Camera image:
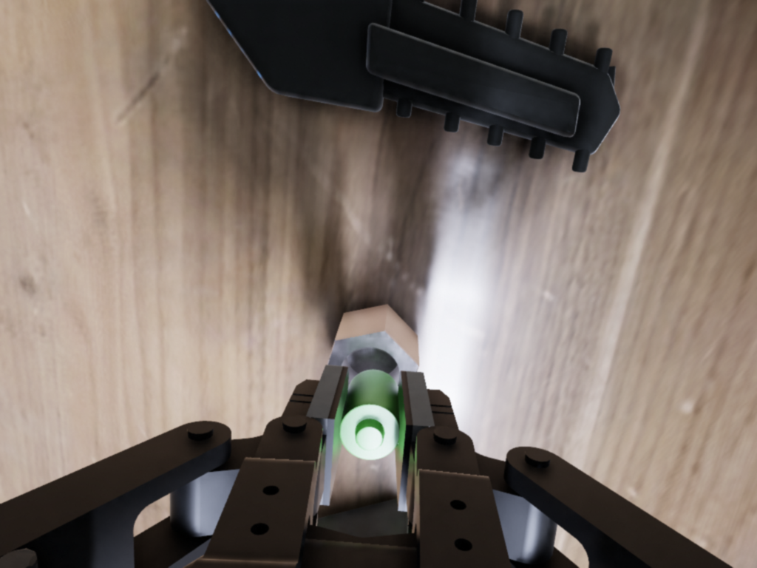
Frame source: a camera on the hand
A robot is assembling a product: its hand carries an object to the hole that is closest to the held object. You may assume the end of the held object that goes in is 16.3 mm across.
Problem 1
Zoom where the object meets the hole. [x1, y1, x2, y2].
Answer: [280, 310, 440, 470]
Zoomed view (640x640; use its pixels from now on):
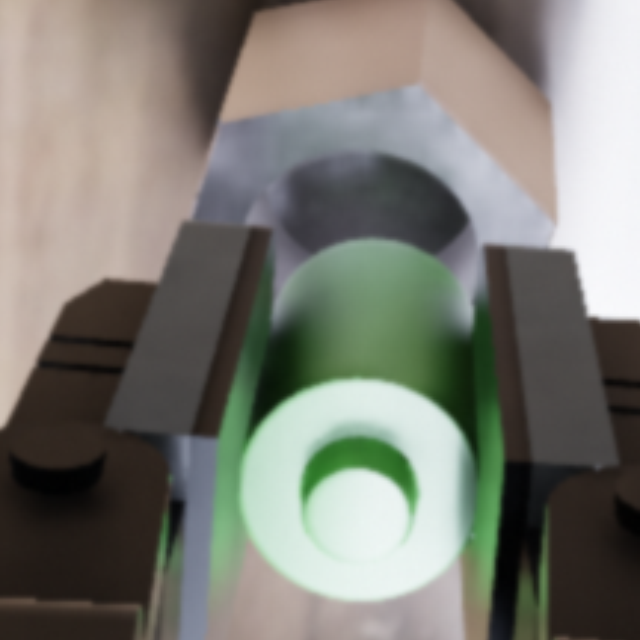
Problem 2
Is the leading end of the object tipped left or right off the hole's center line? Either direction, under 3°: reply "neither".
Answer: neither
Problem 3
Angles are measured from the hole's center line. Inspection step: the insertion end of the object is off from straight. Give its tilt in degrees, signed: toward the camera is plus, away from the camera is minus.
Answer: -4°
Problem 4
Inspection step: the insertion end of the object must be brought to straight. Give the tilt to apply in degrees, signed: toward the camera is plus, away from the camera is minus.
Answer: 4°
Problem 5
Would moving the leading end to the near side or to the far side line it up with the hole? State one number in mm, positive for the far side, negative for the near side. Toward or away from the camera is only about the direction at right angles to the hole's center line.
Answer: -4.2
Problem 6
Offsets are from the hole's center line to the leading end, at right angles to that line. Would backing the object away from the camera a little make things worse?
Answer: Yes
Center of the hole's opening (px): (359, 260)
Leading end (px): (373, 335)
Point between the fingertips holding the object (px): (366, 399)
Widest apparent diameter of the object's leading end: 208 px
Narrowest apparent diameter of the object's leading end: 192 px
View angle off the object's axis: 24°
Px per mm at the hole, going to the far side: 11.5
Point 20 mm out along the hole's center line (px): (340, 390)
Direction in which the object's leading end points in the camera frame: [0.03, -0.22, 0.98]
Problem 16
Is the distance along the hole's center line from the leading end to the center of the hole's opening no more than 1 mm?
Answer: No
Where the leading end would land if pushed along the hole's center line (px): (376, 311)
